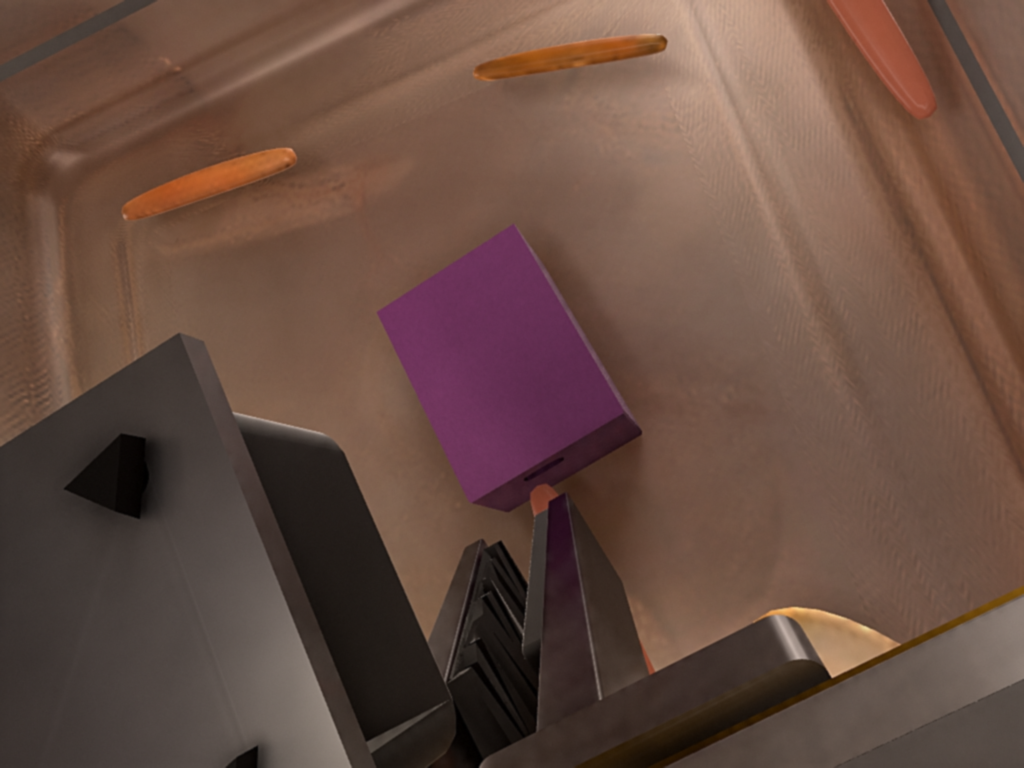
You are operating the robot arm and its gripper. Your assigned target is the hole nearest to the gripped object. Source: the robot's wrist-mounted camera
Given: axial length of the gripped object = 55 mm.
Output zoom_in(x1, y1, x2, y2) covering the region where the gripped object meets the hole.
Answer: zoom_in(490, 420, 590, 520)
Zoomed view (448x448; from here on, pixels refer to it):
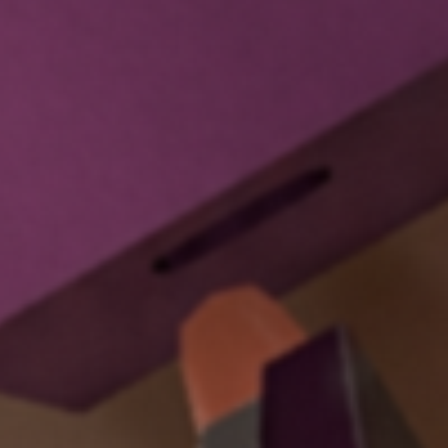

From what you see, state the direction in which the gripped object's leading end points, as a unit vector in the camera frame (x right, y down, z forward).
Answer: [-0.40, -0.76, 0.51]

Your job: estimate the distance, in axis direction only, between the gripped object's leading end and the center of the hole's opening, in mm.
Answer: 1.6 mm

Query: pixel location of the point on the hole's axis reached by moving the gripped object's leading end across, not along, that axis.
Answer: (259, 254)

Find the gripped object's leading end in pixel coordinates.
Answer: (214, 297)

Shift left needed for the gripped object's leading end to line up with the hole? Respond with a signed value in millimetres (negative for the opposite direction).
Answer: -2.6

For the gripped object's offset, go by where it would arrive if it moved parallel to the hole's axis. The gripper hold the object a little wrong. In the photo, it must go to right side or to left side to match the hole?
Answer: Right side

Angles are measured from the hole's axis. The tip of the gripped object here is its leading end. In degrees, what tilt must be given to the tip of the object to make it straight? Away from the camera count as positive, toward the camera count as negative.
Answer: -10°

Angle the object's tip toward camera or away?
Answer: toward

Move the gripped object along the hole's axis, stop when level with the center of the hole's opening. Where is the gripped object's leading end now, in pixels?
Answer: (197, 264)

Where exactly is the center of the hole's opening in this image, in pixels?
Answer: (242, 220)
